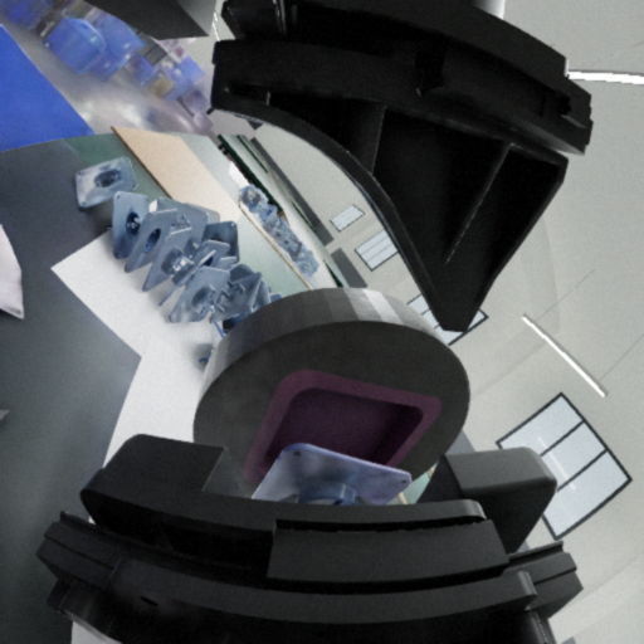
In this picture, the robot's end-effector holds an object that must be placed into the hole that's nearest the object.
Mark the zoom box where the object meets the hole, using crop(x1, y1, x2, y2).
crop(130, 240, 480, 590)
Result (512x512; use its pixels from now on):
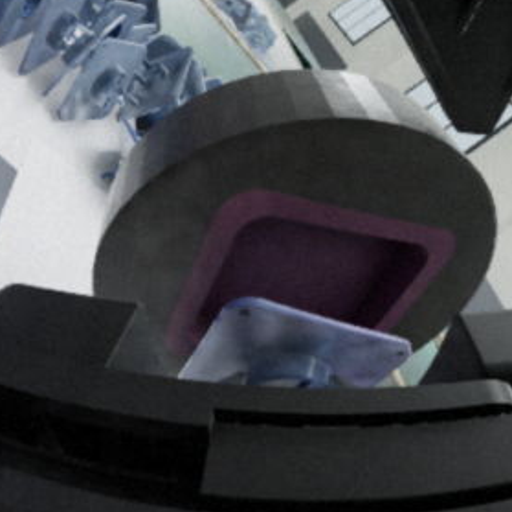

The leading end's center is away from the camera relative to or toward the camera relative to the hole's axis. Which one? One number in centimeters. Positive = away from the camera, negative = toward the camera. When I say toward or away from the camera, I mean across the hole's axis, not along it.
1.77

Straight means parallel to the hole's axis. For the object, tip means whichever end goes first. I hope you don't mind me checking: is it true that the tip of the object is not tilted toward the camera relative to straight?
Yes

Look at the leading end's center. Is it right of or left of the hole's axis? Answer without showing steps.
Left

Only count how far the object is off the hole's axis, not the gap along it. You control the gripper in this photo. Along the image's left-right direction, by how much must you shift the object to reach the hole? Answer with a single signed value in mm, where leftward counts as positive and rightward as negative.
-10.8 mm

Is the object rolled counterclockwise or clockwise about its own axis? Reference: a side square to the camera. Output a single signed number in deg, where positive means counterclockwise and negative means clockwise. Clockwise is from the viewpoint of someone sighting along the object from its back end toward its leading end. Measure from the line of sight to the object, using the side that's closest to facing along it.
-25

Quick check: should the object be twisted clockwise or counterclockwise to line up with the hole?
counterclockwise

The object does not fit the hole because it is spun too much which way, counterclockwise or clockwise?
clockwise

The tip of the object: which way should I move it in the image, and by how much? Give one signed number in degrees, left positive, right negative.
10°
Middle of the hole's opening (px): (307,303)
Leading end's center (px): (288,368)
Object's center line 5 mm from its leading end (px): (288,380)
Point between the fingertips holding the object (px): (284,383)
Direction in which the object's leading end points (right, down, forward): [0.03, -0.48, 0.88]
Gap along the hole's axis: 1.38 cm
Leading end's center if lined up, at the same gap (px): (315,335)
